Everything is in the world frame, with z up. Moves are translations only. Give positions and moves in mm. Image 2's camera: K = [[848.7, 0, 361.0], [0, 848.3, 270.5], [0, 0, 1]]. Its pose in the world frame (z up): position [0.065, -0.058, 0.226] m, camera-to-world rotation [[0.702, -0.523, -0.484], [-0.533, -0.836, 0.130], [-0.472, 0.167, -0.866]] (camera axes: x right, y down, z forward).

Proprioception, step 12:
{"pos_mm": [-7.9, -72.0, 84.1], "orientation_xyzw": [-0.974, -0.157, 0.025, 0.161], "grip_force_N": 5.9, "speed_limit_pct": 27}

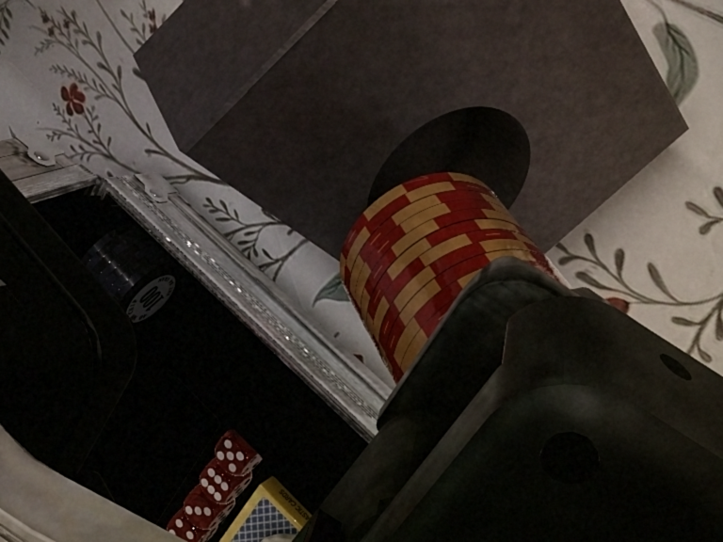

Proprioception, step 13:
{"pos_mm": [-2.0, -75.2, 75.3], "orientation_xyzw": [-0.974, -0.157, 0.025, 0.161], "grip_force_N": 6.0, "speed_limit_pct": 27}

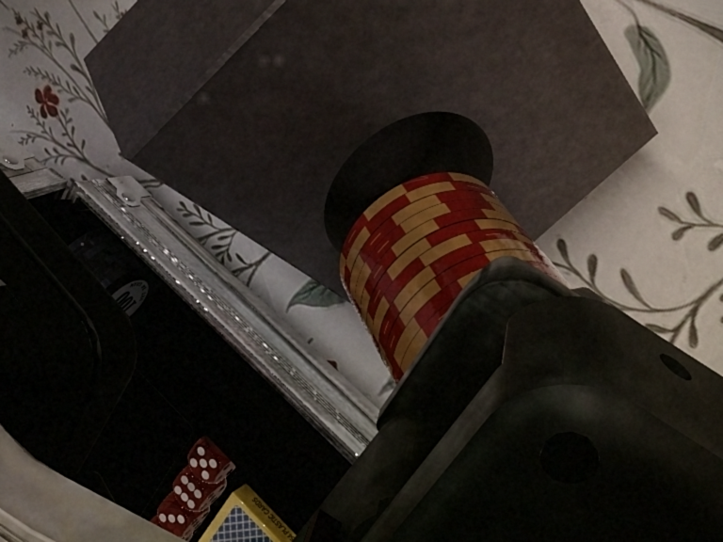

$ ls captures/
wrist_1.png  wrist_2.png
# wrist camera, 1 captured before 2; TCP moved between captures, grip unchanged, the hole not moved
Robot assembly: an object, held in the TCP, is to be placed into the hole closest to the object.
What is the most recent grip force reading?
6.0 N
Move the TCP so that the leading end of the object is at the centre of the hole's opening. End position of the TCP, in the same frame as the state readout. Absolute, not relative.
[-2.4, -61.8, 63.3]
